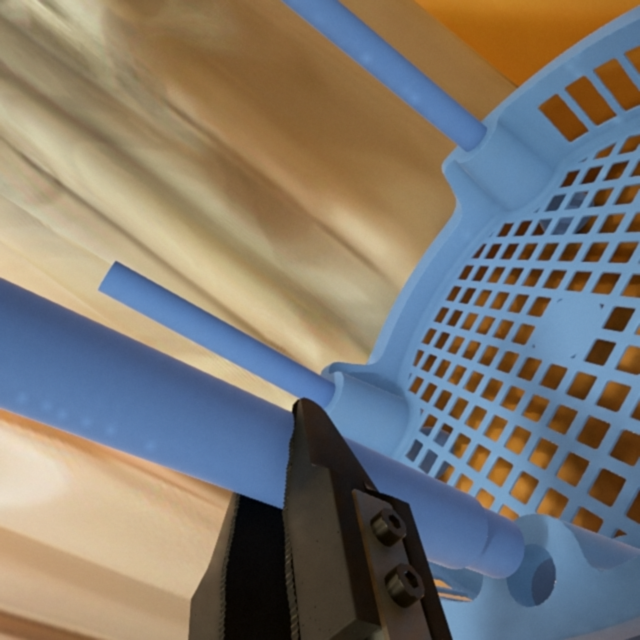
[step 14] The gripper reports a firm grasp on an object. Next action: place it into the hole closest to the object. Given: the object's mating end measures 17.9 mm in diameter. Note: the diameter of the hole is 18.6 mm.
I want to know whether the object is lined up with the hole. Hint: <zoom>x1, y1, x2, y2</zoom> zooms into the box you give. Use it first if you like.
<zoom>380, 400, 620, 640</zoom>
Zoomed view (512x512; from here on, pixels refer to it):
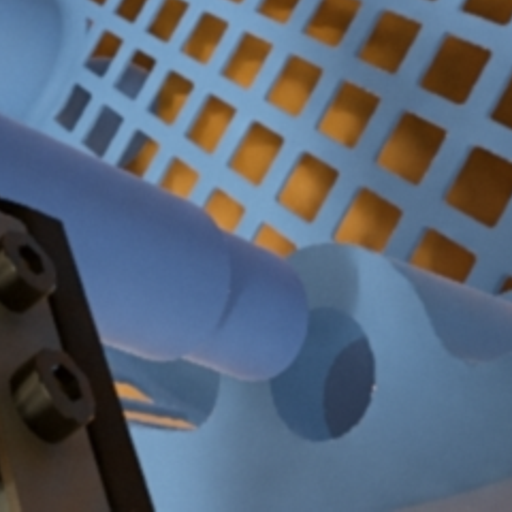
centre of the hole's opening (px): (320, 372)
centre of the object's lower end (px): (257, 314)
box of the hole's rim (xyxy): [270, 307, 374, 441]
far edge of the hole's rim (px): (274, 349)
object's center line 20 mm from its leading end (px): (166, 277)
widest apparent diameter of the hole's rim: 134 px
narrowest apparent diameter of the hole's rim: 104 px
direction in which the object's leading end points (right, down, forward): [0.77, 0.45, 0.45]
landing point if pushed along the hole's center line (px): (335, 353)
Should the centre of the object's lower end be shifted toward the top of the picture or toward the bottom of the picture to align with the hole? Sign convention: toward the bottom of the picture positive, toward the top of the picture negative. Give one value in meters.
0.0034
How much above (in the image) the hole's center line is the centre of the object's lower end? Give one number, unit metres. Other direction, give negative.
0.0034
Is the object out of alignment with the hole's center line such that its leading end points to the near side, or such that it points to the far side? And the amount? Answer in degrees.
8 degrees to the far side
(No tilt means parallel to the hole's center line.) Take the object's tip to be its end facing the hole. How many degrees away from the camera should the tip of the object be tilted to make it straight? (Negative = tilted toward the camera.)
-8°
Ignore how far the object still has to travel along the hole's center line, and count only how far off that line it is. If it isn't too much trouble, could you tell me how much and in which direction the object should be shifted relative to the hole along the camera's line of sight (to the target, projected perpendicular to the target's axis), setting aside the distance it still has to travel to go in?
1.4 mm away from the camera
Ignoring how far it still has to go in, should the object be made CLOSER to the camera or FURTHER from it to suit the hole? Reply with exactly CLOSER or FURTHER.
FURTHER
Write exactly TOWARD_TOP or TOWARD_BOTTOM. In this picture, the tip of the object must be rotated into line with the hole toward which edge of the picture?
TOWARD_BOTTOM
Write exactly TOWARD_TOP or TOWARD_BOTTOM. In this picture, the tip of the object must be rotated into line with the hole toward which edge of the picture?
TOWARD_BOTTOM
